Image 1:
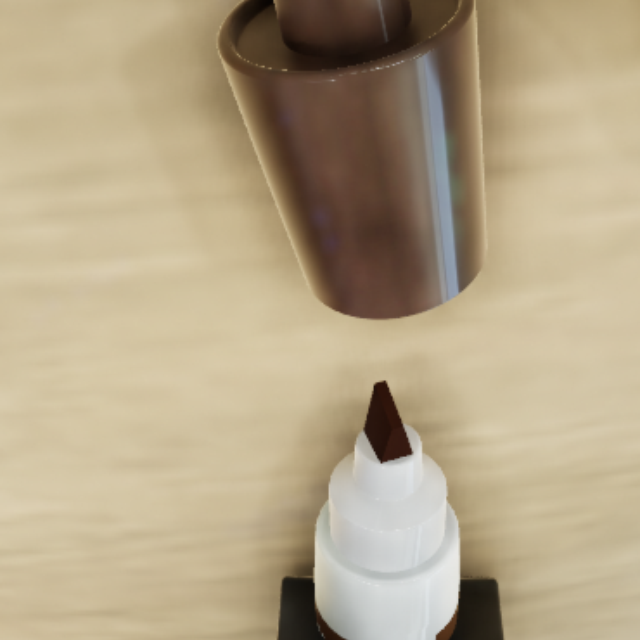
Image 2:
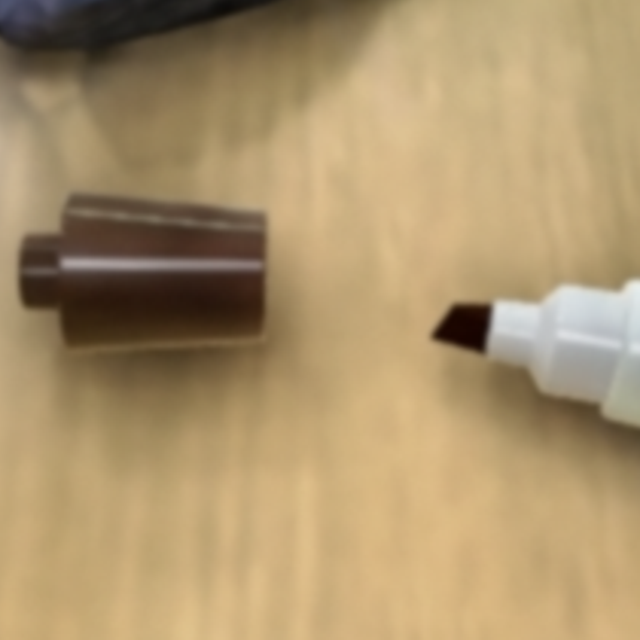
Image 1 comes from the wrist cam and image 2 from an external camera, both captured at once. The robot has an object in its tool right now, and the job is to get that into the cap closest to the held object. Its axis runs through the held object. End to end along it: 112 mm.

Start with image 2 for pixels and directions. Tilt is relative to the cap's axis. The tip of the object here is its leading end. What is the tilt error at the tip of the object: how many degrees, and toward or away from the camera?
7° away from the camera

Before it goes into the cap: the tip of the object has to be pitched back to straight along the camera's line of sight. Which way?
Toward the lens

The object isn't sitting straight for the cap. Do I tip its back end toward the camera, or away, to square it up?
Away

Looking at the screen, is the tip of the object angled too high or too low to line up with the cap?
Too high

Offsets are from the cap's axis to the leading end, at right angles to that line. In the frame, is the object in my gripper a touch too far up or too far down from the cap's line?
down
